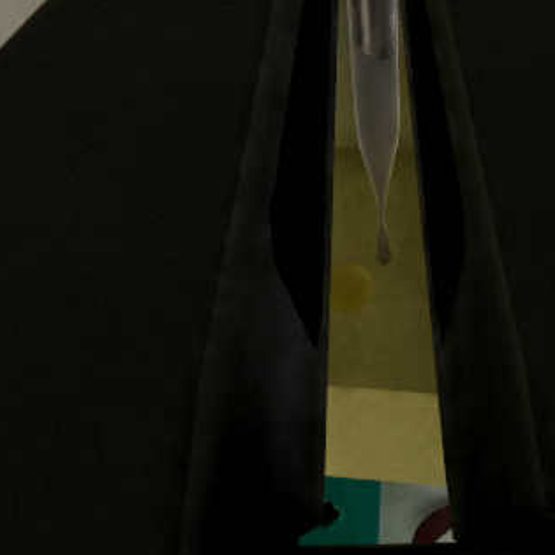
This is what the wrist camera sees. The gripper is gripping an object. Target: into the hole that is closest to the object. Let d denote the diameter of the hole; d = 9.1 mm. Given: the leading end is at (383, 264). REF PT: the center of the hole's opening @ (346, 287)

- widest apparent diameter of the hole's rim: 54 px
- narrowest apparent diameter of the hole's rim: 50 px
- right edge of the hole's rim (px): (373, 285)
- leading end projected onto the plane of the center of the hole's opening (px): (384, 270)
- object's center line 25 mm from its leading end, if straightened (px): (381, 185)

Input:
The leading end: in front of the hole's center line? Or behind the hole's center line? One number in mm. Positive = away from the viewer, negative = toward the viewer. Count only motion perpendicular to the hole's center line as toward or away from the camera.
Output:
2.6

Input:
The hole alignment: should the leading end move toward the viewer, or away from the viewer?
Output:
toward

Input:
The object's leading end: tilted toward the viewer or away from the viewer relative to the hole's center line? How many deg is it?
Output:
6.8° toward

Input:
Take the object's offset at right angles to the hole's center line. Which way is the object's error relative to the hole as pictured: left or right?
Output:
Right

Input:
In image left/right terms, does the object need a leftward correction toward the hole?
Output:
Yes
